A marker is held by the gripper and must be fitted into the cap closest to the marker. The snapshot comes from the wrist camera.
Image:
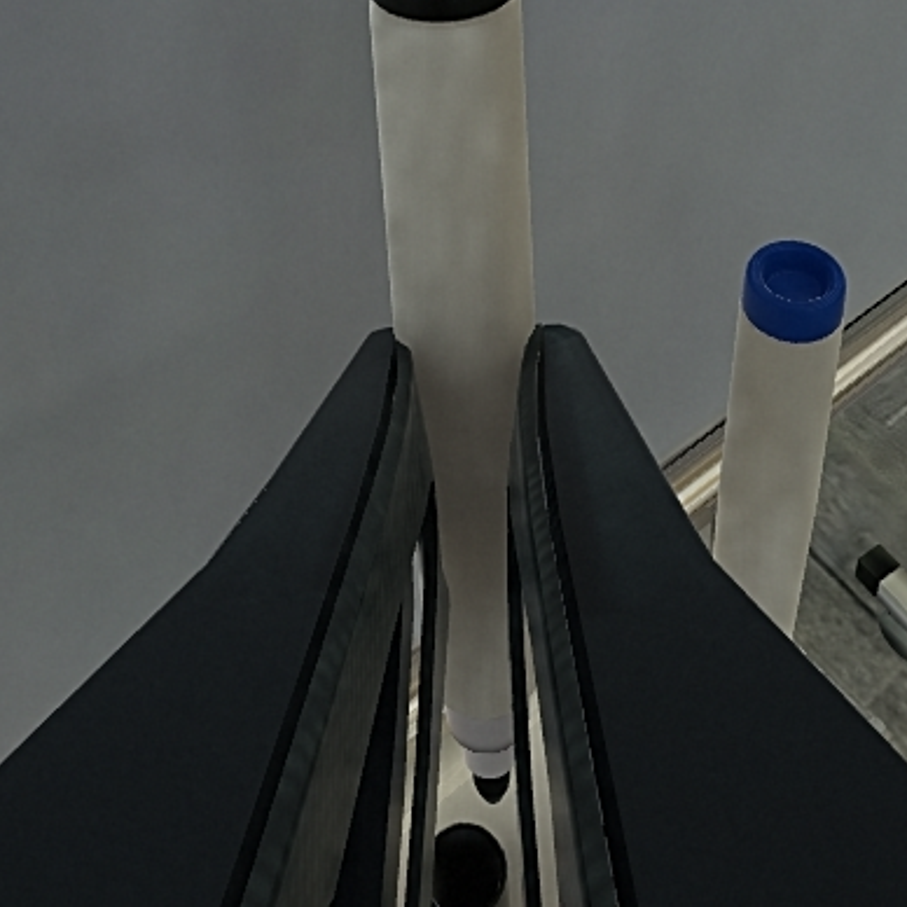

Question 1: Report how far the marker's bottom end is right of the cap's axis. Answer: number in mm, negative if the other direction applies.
+4.1
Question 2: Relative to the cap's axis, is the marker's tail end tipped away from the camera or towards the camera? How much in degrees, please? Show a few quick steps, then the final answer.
Leading end at (493, 797)
50 mm back along its center line: (471, 433)
If it were straight, that would be at (470, 520)
The difference has a component of 91.3 px away from the camera
At about 10.95 px/mm, that's 91.3 / 10.95 = 8.3 mm
Its tail end leans asin(8.3 / 50) = 10° that way, so its leading end points towards the camera
So: away, 10 deg
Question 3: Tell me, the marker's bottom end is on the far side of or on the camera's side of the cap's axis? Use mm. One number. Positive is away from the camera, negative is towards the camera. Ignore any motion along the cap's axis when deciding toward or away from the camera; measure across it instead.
-5.2
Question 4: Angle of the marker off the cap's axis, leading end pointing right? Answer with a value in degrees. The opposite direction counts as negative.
-1
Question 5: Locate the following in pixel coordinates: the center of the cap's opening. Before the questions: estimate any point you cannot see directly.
(463, 870)
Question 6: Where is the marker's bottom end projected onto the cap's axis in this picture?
(448, 750)
